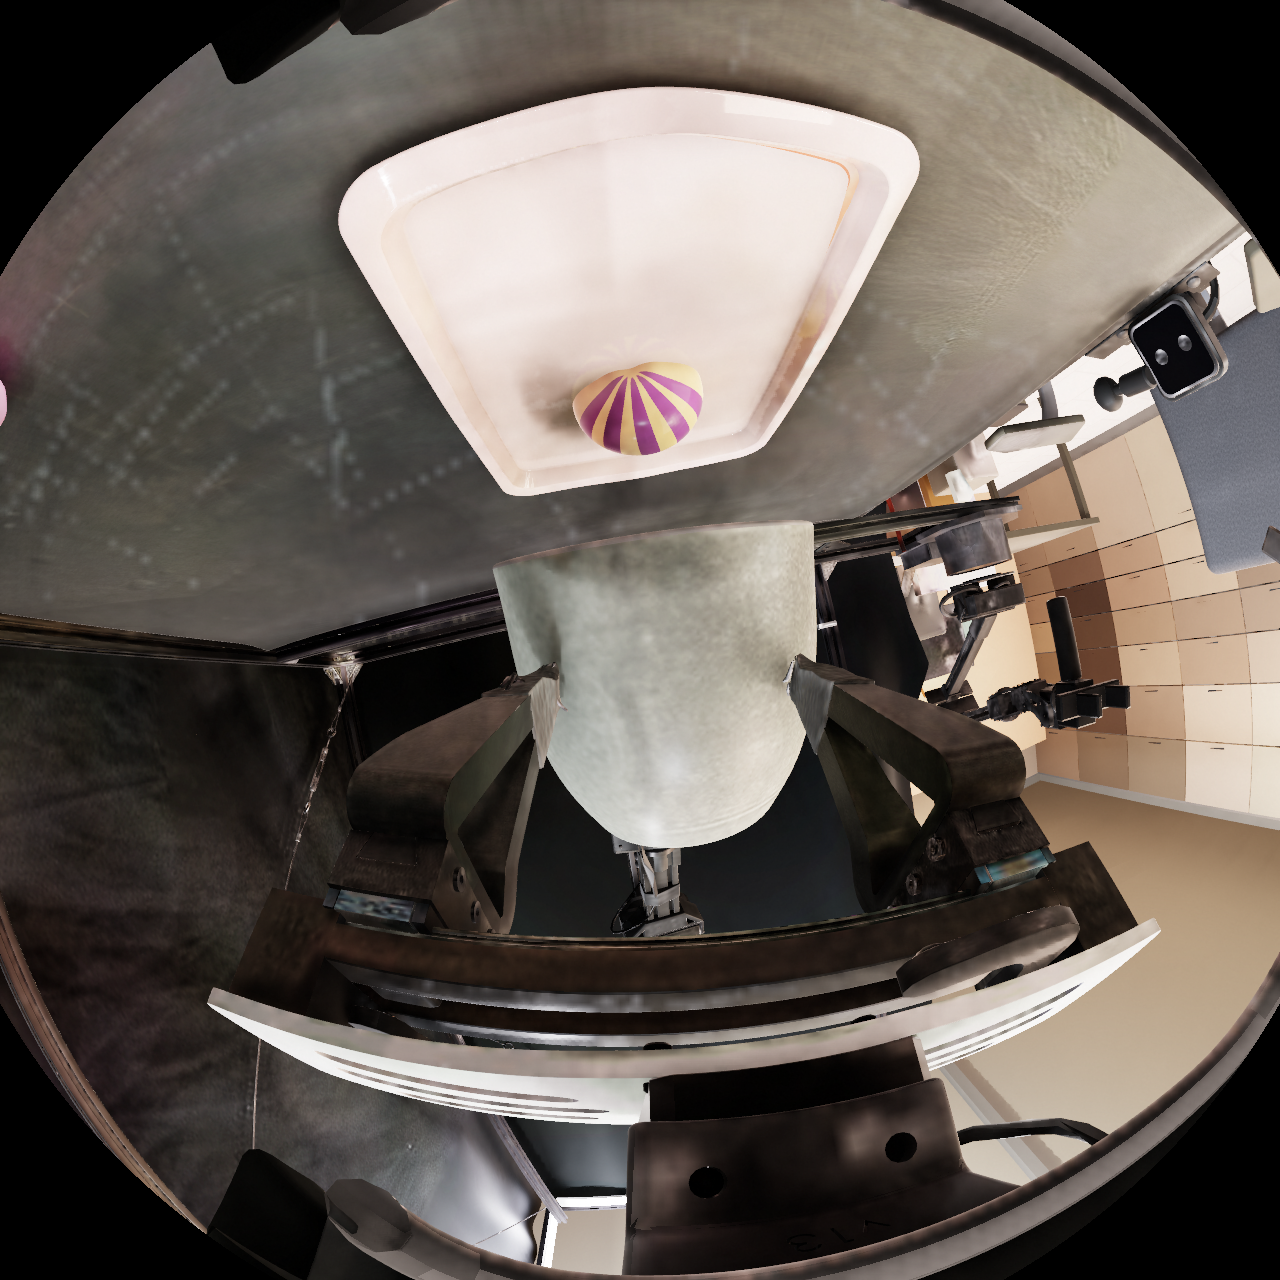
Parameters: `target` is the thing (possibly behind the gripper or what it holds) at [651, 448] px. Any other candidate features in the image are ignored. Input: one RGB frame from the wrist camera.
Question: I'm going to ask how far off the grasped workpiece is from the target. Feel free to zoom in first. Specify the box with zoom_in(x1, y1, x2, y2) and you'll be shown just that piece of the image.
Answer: zoom_in(410, 330, 890, 810)
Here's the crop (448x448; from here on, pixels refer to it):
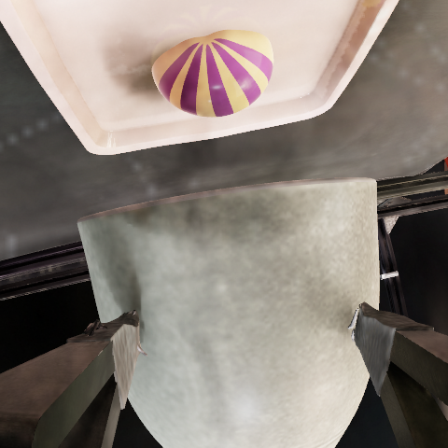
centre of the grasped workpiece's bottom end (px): (227, 196)
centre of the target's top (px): (225, 110)
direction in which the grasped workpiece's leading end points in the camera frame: [-0.13, -0.98, -0.14]
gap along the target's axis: 40.1 mm
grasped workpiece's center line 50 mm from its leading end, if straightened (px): (253, 313)
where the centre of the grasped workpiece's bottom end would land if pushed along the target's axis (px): (207, 111)

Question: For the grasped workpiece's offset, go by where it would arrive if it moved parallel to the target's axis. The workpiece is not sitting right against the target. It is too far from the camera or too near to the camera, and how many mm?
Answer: Too near to the camera, by 3.2 mm.

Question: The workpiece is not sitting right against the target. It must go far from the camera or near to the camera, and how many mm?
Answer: Far from the camera, by 3.2 mm.

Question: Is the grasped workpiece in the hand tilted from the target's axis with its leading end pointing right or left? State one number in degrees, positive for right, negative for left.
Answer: 5.6

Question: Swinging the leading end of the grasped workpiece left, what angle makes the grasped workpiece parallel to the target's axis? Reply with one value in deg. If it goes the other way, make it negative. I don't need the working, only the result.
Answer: 5.6

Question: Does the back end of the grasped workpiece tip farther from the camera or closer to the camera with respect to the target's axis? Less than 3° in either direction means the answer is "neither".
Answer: farther

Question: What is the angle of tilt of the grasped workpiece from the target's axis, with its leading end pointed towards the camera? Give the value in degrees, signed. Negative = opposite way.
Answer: 11.8
